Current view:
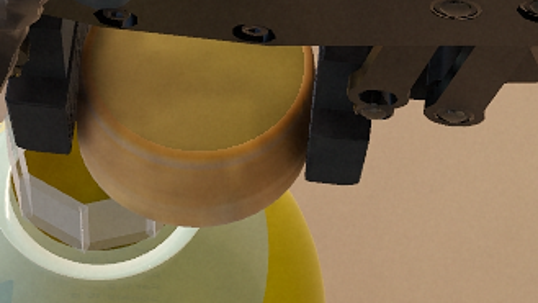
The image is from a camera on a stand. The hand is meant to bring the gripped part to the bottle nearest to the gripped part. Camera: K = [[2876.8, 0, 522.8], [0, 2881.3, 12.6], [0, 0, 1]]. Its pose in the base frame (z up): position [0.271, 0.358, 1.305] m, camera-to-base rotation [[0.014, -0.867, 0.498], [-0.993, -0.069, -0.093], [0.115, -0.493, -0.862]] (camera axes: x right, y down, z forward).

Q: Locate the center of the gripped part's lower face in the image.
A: (195, 127)
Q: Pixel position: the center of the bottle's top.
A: (99, 128)
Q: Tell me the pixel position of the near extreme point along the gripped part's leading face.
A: (195, 229)
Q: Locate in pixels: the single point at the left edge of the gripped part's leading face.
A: (76, 127)
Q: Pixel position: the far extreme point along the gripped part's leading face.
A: (194, 30)
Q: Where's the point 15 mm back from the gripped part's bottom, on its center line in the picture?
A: (198, 66)
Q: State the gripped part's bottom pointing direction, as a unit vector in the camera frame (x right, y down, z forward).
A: [-0.12, 0.56, 0.82]
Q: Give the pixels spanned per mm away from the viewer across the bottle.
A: 6.5
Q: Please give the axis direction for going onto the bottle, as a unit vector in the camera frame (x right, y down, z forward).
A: [-0.11, 0.49, 0.86]
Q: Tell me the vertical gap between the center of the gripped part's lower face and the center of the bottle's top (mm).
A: 8.3 mm
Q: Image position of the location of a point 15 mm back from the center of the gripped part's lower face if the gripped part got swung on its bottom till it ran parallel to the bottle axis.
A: (197, 74)
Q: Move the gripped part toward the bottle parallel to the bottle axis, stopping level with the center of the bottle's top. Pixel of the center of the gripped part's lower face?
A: (194, 155)
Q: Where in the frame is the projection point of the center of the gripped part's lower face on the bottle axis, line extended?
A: (99, 100)
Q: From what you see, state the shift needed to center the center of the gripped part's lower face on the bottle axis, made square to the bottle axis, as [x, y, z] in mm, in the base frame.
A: [3.2, 13.1, 0.0]
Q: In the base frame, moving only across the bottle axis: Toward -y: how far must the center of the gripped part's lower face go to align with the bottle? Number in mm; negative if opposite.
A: -13.1
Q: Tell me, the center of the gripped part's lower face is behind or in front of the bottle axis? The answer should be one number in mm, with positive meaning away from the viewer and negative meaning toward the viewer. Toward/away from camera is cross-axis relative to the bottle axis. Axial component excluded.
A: -4.1
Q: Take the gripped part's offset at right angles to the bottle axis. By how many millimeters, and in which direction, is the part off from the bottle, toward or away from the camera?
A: 4.1 mm toward the camera
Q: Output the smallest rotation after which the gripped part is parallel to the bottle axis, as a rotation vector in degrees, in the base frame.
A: [0, -5, 0]
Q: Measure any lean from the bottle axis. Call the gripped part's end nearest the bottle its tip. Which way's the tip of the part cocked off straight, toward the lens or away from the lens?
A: Toward
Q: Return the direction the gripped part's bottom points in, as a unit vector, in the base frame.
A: [-0.08, 0.00, -1.00]
